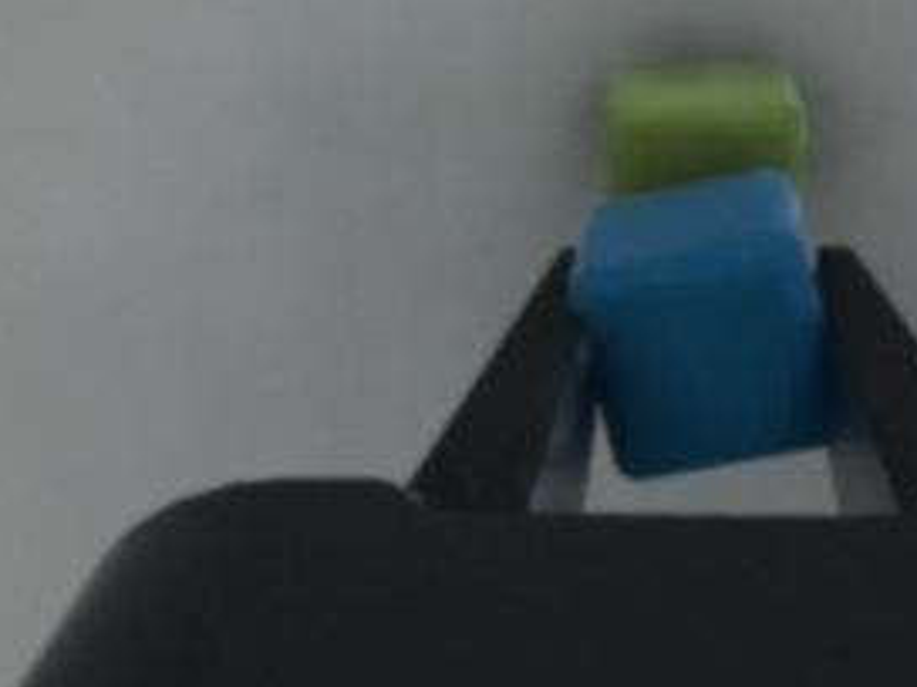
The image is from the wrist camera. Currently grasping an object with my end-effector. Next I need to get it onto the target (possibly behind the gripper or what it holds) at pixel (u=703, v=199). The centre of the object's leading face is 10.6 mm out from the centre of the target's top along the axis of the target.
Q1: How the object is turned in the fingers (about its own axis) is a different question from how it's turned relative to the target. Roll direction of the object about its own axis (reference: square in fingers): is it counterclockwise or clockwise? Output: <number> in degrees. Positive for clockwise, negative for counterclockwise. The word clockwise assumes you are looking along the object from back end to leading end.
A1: -12

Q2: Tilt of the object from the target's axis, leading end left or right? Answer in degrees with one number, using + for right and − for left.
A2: 0

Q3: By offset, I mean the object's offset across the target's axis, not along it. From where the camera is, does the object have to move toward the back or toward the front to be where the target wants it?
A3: front

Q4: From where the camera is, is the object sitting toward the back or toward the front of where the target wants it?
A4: back

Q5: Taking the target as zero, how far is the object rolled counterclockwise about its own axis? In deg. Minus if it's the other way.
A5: 14

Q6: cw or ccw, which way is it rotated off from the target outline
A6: ccw
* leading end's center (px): [704, 274]
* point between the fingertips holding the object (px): [686, 277]
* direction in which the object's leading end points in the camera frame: [0.08, -0.24, 0.97]
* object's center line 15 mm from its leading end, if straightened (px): [707, 324]
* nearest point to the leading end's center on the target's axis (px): [704, 227]
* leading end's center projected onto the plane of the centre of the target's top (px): [703, 244]
